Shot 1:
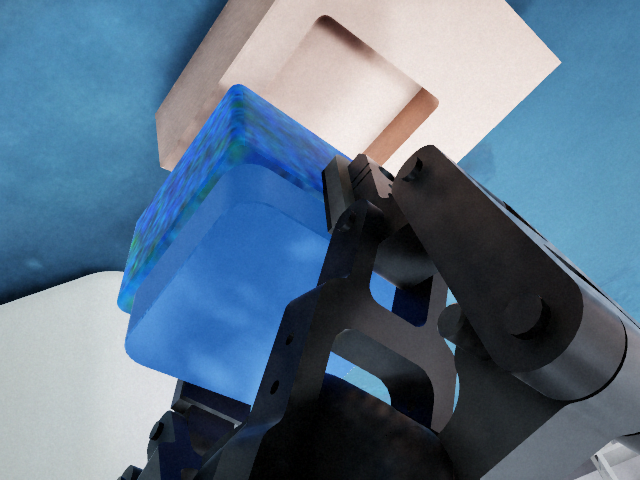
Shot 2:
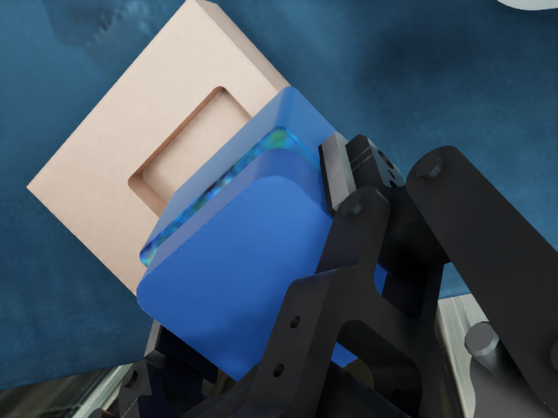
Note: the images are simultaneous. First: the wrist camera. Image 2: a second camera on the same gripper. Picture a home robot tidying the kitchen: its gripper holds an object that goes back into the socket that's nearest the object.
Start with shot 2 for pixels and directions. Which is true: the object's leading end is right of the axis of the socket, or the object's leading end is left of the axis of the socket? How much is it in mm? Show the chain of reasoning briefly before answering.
Leading end at [287, 201], socket at [221, 189]
Gap along the axis ≈ 28.5 mm
Pushed straight in, it lands at [298, 183]
Its miss has a component of 76.9 px right
Scale that way ≈ 2.23 px/mm
Offset = 76.9 / 2.23 = 34.5 mm
So: right, 34.5 mm
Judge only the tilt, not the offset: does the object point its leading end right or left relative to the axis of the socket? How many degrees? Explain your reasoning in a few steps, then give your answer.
Leading end at [287, 201]
50 mm back along its center line: [277, 281]
If it were straight, that would be at [259, 249]
The difference has a component of 16.6 px right
At about 3.41 px/mm, that's 16.6 / 3.41 = 4.9 mm
Its rear end leans asin(4.9 / 50) = 6° that way, so its leading end points left
So: left, 6°
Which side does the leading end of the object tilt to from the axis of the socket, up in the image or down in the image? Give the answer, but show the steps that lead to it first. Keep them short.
Leading end at [287, 201]
50 mm back along its center line: [277, 281]
If it were straight, that would be at [259, 249]
The difference has a component of 31.7 px down in the image
At about 3.19 px/mm, that's 31.7 / 3.19 = 9.9 mm
Its rear end leans asin(9.9 / 50) = 11° that way, so its leading end points up in the image
So: up
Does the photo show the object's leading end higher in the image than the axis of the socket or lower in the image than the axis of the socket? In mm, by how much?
higher, 4.0 mm
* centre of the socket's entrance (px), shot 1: [332, 127]
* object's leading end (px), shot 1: [261, 204]
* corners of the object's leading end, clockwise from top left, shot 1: [235, 78], [387, 183], [281, 299], [133, 226]
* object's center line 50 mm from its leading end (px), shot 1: [270, 298]
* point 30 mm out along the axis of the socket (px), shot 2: [199, 208]
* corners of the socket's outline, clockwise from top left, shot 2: [220, 82], [325, 195], [223, 283], [124, 182]
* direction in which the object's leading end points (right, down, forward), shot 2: [0.08, -0.48, 0.88]
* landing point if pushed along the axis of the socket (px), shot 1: [248, 156]
